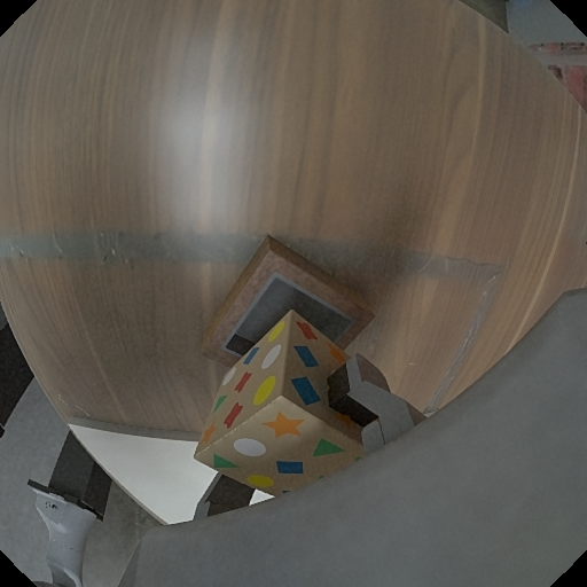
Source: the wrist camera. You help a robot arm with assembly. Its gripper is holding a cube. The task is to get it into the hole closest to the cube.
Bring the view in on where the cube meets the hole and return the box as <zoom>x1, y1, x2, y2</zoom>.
<zoom>110, 210, 390, 490</zoom>
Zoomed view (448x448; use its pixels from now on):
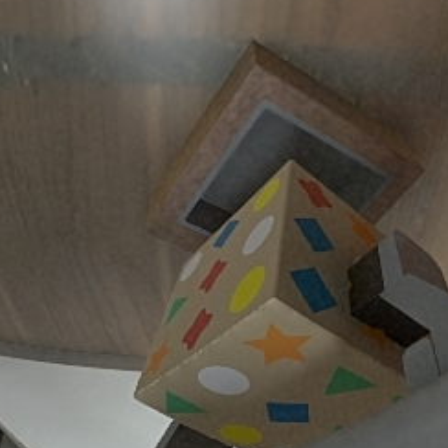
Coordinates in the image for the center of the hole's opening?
(285, 201)
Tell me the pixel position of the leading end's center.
(298, 264)
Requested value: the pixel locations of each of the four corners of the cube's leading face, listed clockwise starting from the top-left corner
(183, 263), (291, 157), (417, 259), (303, 340)
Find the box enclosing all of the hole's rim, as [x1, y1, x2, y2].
[184, 107, 387, 270]
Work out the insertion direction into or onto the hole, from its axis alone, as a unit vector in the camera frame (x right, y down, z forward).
[-0.13, -0.48, 0.87]
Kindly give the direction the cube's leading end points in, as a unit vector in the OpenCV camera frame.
[0.05, -0.39, 0.92]
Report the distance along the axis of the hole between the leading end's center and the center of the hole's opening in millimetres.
32.4 mm
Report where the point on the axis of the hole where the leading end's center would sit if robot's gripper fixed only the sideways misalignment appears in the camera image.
(297, 262)
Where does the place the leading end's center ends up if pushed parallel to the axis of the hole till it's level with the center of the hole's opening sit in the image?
(286, 203)
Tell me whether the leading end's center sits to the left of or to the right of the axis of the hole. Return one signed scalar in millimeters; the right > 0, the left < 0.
0.2
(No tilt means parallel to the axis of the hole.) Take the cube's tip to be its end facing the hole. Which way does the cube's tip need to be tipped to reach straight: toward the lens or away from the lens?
Toward the lens, by 7.3°.
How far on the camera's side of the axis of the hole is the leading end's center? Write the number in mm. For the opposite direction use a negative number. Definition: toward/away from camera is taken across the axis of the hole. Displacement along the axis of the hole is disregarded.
-1.1
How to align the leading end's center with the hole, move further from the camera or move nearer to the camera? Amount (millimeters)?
nearer, 1.1 mm
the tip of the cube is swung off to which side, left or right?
right
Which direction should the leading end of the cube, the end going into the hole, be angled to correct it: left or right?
left
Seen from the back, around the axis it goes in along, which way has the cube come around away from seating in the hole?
Clockwise
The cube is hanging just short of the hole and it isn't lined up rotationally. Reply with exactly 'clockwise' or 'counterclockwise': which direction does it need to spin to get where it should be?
counterclockwise
